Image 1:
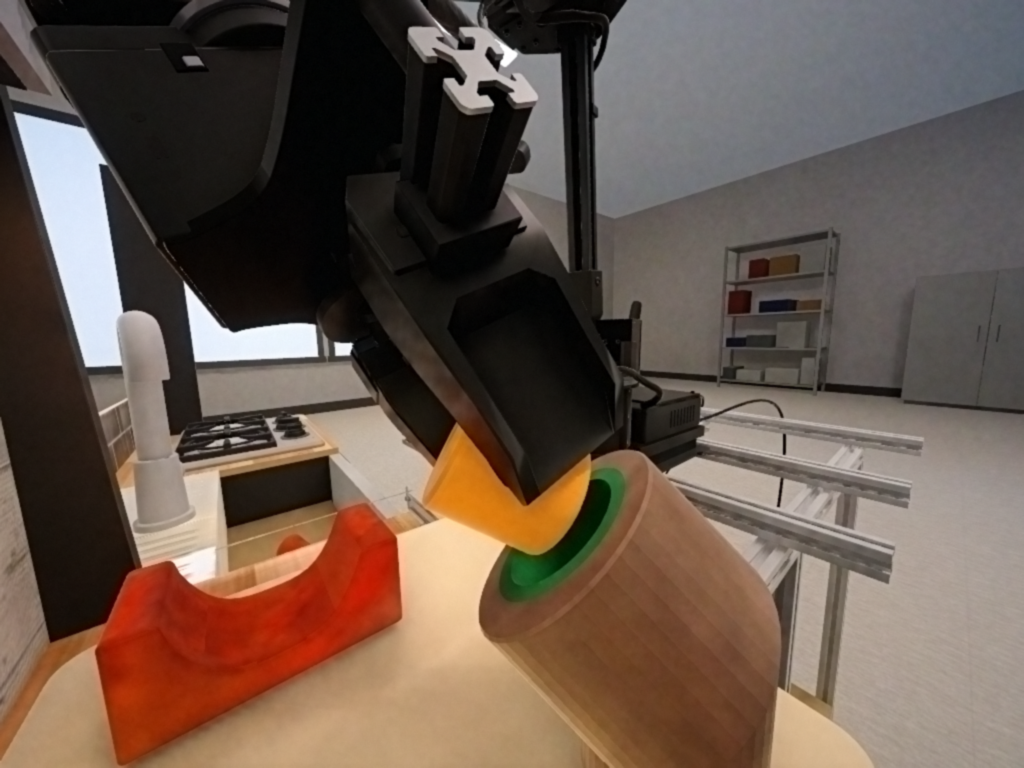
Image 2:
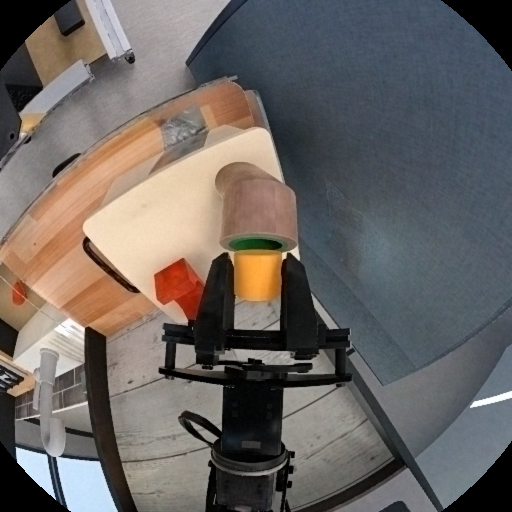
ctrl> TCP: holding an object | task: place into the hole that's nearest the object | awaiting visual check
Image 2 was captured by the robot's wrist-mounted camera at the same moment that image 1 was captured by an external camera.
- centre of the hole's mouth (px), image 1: (558, 528)
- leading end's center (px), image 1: (555, 494)
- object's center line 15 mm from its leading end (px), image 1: (493, 464)
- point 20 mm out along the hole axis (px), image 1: (491, 458)
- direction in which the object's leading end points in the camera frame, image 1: [0.87, 0.46, 0.16]
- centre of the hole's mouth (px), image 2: (258, 245)
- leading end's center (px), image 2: (257, 251)
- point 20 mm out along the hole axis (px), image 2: (257, 279)
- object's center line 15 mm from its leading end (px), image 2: (257, 277)
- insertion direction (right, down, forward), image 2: [0.02, -0.97, 0.22]
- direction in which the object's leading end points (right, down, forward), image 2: [0.00, -0.99, -0.14]
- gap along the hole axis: 0.0048 m
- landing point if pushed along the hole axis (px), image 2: (258, 243)
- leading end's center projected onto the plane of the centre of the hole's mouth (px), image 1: (571, 510)

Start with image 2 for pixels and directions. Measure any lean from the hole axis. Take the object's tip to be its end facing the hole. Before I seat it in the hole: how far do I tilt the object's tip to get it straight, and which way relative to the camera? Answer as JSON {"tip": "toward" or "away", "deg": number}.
{"tip": "away", "deg": 21}

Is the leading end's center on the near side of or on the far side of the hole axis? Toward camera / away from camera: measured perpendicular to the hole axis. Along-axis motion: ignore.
near side

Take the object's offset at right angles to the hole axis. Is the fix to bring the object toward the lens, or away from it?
Away from the lens, 4.8 mm.

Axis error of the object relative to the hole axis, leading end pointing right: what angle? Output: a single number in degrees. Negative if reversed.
-1

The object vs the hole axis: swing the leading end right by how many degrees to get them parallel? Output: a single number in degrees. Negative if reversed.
1

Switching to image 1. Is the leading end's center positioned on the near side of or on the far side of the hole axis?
far side
